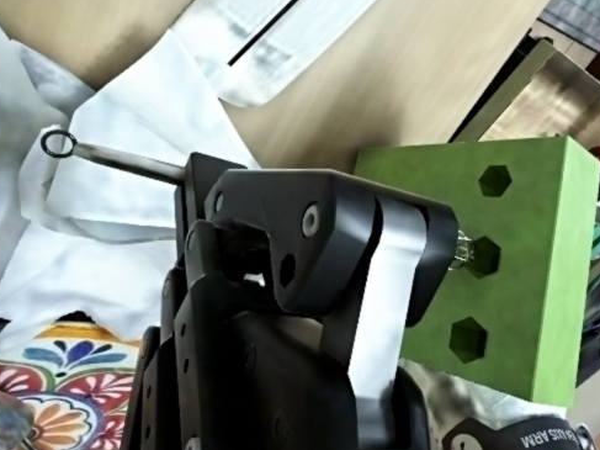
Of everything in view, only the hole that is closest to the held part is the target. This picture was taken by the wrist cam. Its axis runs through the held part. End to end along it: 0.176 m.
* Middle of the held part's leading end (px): (471, 253)
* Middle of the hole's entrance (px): (481, 257)
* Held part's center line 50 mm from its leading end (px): (381, 229)
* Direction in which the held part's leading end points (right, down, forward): [0.86, 0.28, 0.43]
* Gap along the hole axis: 2.6 mm
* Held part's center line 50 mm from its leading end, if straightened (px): (399, 222)
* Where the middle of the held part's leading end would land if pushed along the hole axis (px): (475, 254)
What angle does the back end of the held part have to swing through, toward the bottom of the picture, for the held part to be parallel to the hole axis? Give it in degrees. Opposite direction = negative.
-6
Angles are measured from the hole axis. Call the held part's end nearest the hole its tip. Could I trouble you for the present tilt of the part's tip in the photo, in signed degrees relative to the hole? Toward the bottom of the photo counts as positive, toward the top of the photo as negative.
-6°
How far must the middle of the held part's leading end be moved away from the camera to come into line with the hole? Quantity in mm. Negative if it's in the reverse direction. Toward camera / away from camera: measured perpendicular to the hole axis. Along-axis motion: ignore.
-3.5
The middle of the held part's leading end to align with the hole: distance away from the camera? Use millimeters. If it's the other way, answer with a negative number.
-3.5
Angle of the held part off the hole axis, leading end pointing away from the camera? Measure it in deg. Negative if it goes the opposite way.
-10
